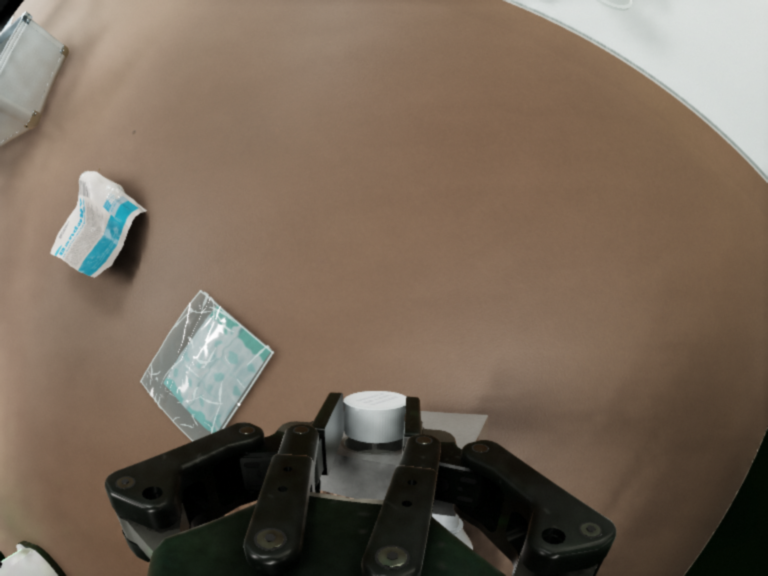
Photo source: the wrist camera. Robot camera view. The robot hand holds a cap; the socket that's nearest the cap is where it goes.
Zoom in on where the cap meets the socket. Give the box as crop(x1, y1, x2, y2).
crop(340, 370, 470, 500)
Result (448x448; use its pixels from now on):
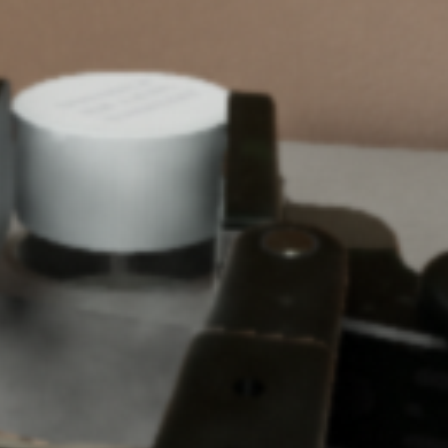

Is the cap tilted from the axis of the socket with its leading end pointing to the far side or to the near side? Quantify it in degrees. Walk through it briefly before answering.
Leading end at (126, 209)
10 mm back along its center line: (126, 140)
If it were straight, that would be at (126, 138)
The difference has a component of 1.2 px to the near side
At about 1.84 px/mm, that's 1.2 / 1.84 = 0.7 mm
Its back end leans asin(0.7 / 10) = 4° that way, so its leading end points to the far side
Final answer: 4° to the far side

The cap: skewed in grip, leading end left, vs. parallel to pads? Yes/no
No

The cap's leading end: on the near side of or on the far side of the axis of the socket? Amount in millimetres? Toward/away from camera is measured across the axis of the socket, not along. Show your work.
Leading end at (126, 209), socket at (123, 250)
Gap along the axis ≈ 8.9 mm
Pushed straight in, it lands at (126, 270)
Its miss has a component of 20.2 px to the near side
Scale that way ≈ 2.39 px/mm
Offset = 20.2 / 2.39 = 8.5 mm
Final answer: 8.5 mm to the near side
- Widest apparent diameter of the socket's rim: 217 px
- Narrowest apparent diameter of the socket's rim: 70 px
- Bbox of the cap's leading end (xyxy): [15, 173, 237, 251]
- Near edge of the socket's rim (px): (123, 288)
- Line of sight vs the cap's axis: 69°
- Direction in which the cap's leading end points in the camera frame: [0.00, 1.00, -0.03]
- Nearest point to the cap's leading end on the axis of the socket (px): (123, 191)
